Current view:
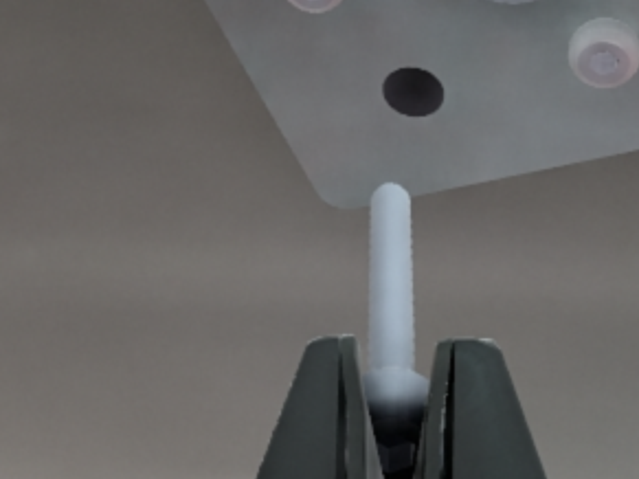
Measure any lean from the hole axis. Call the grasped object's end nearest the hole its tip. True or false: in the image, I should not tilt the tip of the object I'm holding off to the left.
True
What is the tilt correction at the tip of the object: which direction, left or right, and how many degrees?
Right, 5°
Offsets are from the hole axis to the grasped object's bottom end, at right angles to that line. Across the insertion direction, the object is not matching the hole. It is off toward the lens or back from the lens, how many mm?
Toward the lens, 2 mm.
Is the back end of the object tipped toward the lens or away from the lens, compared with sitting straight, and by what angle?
Toward the lens, 18°
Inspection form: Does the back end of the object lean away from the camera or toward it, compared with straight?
The back end leans 18° toward the camera.
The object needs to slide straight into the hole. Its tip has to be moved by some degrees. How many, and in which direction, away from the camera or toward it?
18 degrees, toward the camera.
